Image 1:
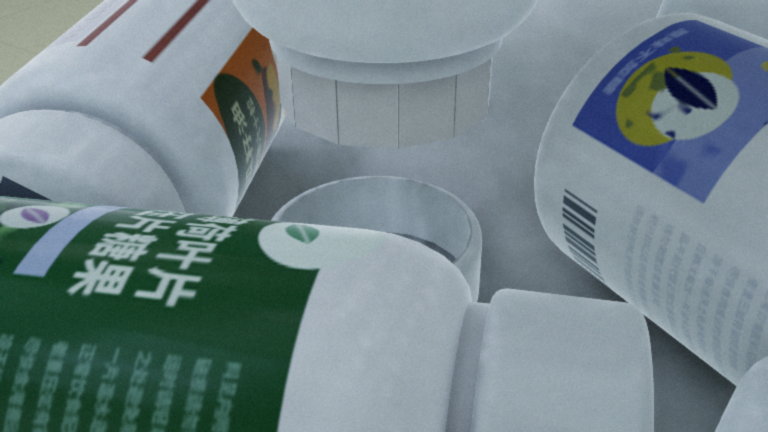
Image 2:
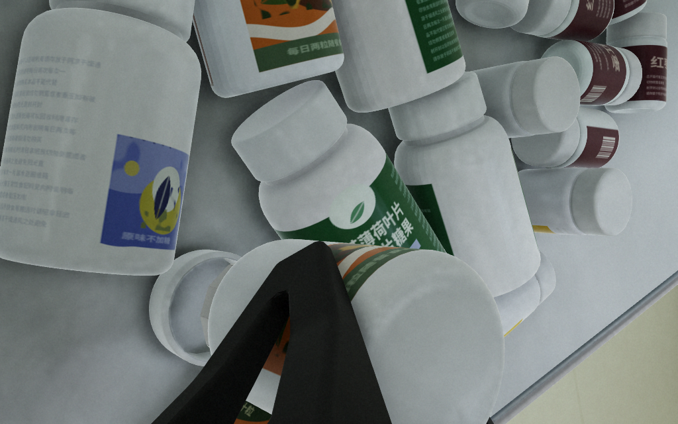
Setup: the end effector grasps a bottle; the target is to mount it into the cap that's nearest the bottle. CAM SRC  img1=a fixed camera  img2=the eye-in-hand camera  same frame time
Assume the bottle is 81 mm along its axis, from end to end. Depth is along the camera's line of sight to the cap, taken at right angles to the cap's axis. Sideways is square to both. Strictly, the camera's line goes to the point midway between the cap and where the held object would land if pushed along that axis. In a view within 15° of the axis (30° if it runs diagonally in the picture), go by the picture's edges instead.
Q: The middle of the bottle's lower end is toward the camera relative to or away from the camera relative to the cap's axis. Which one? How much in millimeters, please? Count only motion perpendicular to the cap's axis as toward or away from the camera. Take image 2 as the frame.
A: 3 mm toward
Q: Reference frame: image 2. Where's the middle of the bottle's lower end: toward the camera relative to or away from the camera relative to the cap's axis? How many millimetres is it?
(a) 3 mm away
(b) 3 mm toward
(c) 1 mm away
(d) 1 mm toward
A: b
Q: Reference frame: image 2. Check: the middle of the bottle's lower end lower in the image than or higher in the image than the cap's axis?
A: Higher
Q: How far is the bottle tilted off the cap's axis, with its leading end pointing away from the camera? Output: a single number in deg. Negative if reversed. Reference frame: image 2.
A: 1
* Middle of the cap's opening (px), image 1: (371, 228)
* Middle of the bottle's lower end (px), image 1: (386, 97)
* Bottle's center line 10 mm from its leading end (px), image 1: (385, 39)
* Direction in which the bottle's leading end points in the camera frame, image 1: [0.01, 0.83, 0.56]
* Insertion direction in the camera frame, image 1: [0.03, 0.83, 0.55]
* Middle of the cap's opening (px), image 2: (219, 309)
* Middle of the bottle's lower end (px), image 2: (252, 312)
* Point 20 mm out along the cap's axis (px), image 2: (246, 319)
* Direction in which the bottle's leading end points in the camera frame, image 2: [-0.58, -0.01, 0.81]
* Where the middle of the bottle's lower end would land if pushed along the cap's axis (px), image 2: (214, 300)
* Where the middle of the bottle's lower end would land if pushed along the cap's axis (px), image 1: (390, 233)
